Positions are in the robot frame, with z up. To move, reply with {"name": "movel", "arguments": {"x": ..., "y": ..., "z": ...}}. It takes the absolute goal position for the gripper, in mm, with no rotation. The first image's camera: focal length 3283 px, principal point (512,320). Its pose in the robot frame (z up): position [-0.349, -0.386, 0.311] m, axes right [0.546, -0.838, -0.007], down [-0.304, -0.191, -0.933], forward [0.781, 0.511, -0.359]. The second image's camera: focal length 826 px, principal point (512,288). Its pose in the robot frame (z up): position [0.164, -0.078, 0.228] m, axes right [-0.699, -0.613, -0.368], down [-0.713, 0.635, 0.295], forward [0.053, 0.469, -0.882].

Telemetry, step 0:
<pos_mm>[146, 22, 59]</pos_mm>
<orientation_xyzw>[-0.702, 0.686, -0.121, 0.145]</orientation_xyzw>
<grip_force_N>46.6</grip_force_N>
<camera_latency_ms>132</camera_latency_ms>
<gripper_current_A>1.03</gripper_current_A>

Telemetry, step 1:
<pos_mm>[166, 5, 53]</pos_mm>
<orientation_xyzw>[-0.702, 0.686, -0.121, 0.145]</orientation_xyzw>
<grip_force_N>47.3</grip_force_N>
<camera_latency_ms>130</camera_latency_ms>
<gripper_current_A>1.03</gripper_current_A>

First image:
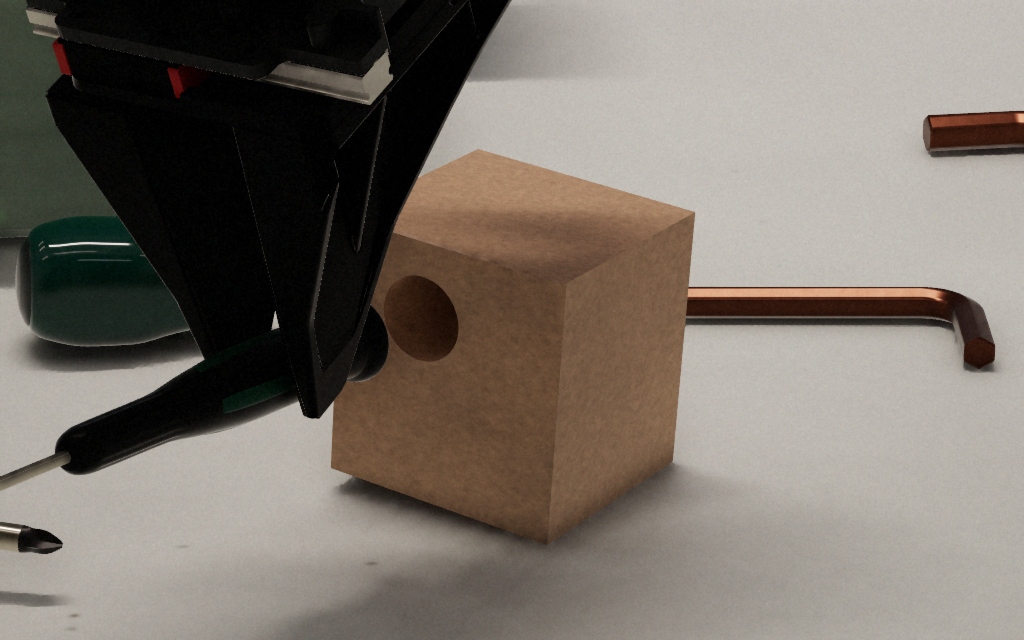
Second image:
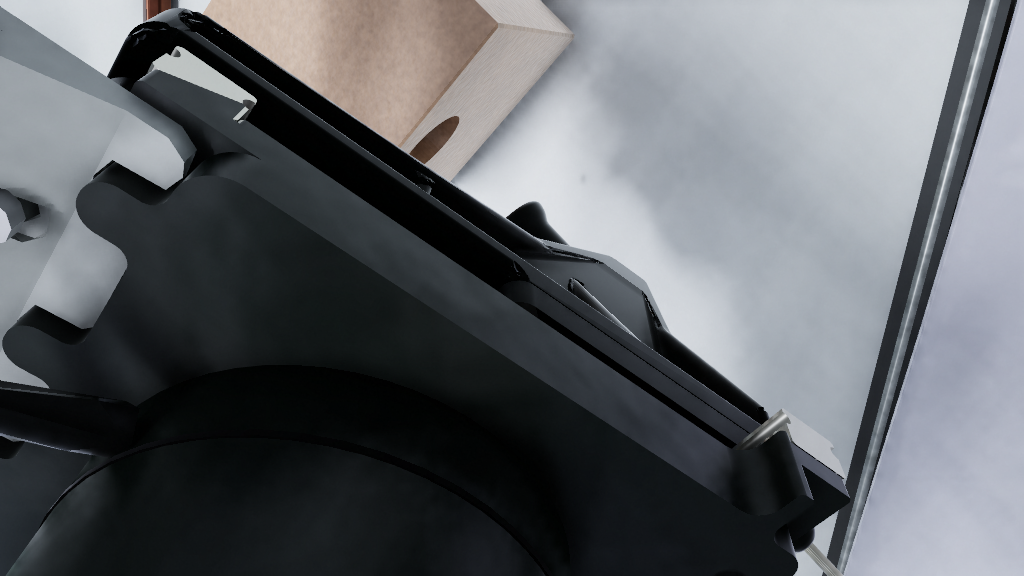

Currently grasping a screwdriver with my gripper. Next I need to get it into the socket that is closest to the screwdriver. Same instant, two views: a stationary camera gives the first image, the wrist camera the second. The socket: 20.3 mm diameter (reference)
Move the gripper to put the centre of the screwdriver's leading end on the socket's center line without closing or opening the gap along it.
{"name": "movel", "arguments": {"x": 166, "y": 7, "z": 48}}
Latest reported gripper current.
1.03 A
